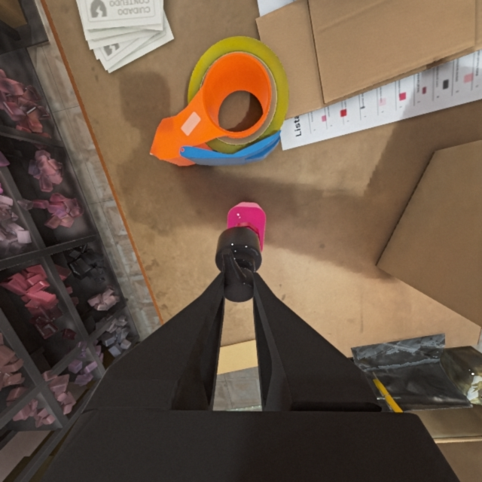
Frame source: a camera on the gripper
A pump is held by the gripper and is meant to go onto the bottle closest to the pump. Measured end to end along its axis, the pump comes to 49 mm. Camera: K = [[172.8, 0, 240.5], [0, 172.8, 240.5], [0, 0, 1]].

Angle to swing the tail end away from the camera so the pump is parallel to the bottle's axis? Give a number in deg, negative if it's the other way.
-20
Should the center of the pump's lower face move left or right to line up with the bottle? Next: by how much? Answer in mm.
right, 4.5 mm
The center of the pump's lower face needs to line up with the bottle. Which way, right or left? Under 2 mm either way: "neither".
right
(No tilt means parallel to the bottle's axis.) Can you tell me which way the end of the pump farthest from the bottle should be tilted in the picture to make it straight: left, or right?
Left
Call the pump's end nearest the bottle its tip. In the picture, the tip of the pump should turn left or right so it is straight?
right
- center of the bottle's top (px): x=244, y=241
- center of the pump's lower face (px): x=238, y=244
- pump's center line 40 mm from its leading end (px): x=238, y=281
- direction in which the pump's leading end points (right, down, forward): [-0.02, -0.60, 0.80]
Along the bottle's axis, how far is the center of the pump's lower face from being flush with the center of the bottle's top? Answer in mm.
Hard to tell at this size: probably 0 to 13 mm. A closer look would help.
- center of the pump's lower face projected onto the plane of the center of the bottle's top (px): x=239, y=241
